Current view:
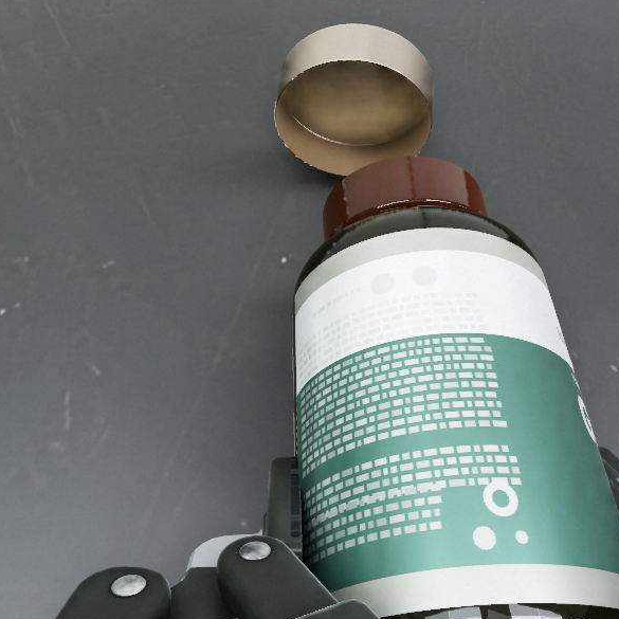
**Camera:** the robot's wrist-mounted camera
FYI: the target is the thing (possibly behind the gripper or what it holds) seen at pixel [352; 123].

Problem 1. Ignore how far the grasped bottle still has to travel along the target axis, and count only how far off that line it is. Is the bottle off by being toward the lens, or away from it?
Toward the lens, 6.6 mm.

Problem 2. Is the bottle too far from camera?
No

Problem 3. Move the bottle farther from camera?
Yes

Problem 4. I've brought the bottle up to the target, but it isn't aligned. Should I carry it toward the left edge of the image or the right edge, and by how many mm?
The left edge, 17.0 mm

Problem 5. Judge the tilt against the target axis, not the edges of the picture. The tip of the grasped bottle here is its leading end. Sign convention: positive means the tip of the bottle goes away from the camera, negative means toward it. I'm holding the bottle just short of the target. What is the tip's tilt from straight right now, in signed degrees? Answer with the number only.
2

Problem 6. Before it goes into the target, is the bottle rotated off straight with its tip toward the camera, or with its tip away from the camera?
It's rotated with its tip away from the camera.

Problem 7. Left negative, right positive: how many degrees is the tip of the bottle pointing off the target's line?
-8°

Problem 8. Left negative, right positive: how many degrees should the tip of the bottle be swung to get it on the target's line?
8°
